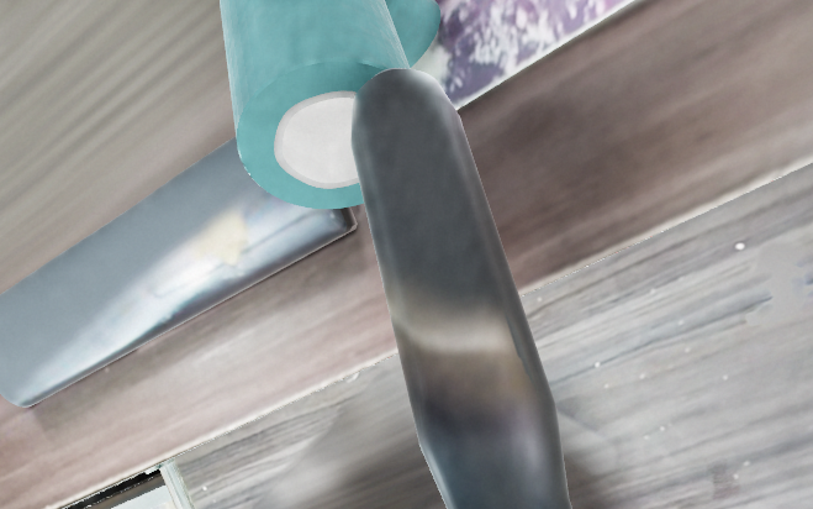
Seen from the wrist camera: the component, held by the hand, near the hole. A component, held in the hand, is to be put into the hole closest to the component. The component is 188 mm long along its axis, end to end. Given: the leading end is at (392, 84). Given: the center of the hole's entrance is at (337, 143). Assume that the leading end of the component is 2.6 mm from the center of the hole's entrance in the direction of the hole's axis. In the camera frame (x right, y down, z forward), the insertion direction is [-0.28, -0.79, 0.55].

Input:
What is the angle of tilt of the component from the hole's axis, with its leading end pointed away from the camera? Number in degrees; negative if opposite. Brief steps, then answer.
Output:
If it were straight, the component would be seen about 38° from end-on
It's seen about 45° from end-on
Its rear end leans 45 - 38 = 7° further from the camera, so its leading end points nearer to the camera
Answer: -7

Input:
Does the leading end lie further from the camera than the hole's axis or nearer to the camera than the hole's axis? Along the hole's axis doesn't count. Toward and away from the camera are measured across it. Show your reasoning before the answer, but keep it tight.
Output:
Leading end at (392, 84), hole at (337, 143)
Gap along the axis ≈ 2.6 mm
Pushed straight in, it lands at (389, 76)
Its miss has a component of 51.3 px nearer to the camera
Scale that way ≈ 4.38 px/mm
Offset = 51.3 / 4.38 = 11.7 mm
Answer: Nearer

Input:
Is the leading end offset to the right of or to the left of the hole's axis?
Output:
Right

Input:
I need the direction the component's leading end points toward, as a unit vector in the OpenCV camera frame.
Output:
[-0.26, -0.86, 0.44]

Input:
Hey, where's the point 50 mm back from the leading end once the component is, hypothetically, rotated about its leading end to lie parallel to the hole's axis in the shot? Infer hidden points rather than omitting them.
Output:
(469, 309)

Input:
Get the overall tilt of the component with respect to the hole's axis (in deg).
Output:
8°
